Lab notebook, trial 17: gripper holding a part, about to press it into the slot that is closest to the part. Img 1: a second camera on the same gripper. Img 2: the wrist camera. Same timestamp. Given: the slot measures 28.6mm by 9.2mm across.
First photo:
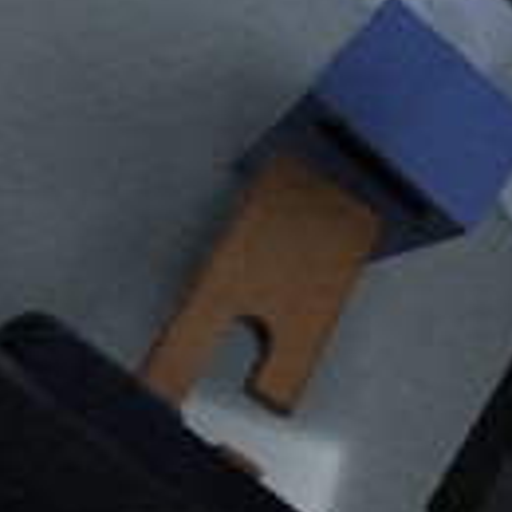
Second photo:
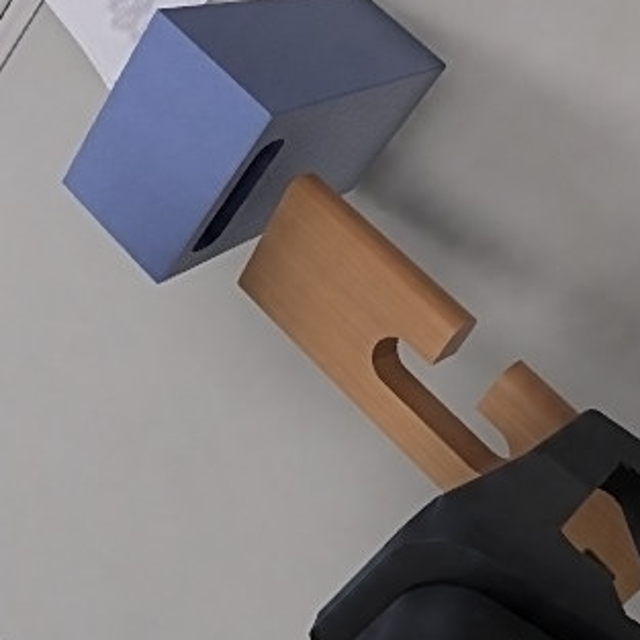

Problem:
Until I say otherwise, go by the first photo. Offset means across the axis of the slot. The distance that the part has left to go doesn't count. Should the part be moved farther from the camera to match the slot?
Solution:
No
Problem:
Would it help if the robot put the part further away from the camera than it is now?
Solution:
No
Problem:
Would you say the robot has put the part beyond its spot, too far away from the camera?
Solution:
Yes
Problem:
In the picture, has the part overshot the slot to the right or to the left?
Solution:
It has overshot to the left.
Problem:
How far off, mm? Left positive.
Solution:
5 mm
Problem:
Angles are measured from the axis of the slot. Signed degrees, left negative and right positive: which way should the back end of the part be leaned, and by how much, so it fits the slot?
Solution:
-9°
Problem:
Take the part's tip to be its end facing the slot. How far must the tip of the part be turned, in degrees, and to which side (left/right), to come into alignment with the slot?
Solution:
9 degrees, right
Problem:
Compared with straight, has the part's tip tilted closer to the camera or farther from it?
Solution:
Farther from the camera.
